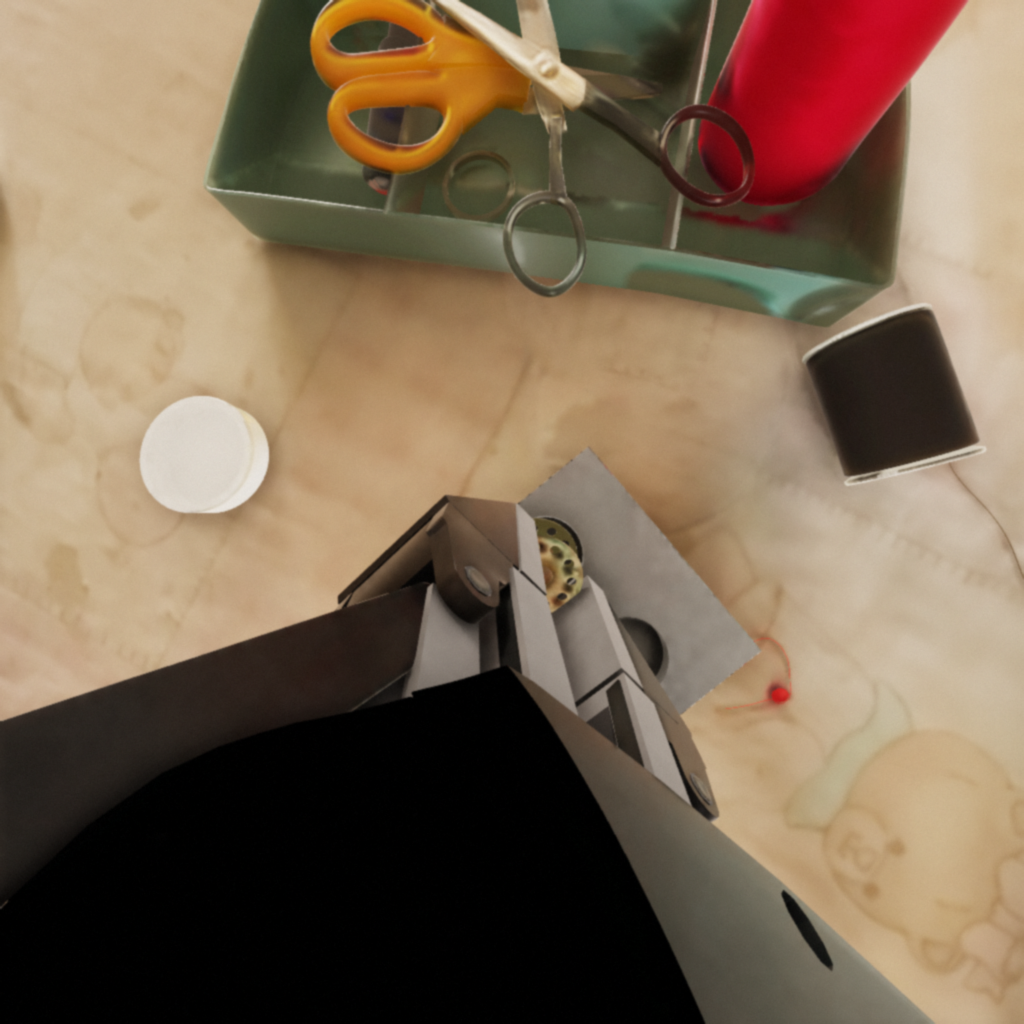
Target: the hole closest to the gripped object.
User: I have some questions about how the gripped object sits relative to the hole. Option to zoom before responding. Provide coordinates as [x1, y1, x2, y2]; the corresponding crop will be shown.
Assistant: [450, 470, 630, 650]
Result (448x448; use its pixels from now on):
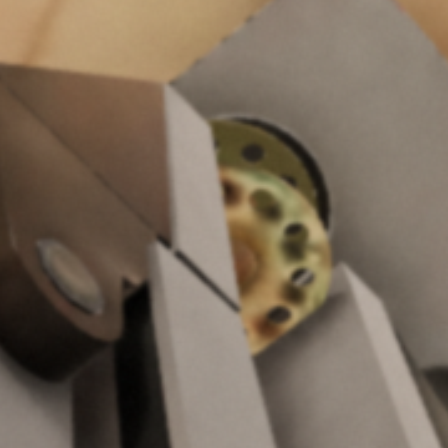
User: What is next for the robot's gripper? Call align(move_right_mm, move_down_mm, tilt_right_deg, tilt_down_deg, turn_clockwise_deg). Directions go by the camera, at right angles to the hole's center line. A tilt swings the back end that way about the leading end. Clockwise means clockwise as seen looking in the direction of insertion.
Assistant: align(2.0, 0.2, -1, -25, 0)
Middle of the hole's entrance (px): (239, 208)
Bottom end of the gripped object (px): (218, 211)
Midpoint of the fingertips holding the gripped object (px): (175, 286)
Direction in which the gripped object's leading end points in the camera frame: [0.05, -0.36, 0.93]
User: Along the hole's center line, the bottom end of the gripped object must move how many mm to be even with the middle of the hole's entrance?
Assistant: Hard to tell when looking along the axis: probably 12 to 27 mm. A look from the side would help.
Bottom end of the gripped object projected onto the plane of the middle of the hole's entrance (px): (222, 207)
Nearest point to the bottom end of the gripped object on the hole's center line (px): (238, 213)
